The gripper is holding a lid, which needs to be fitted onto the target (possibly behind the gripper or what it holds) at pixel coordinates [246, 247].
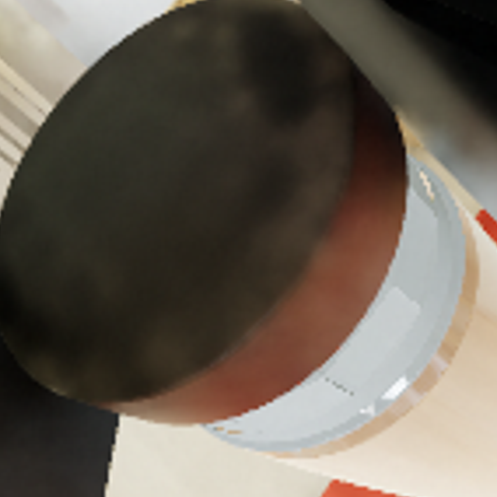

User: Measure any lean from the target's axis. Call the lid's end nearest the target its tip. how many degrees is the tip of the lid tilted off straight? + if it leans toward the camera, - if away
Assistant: -8°
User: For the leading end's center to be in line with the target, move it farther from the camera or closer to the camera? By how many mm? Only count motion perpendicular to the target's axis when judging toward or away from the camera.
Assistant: 0.4 mm closer
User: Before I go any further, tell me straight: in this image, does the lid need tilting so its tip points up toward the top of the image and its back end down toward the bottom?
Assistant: No
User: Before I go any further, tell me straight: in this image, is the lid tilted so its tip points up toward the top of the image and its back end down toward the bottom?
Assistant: Yes
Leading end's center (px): (207,218)
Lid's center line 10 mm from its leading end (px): (152,180)
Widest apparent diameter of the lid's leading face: 418 px
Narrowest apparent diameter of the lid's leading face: 306 px
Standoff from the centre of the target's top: 7.3 mm
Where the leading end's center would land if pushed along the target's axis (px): (244,247)
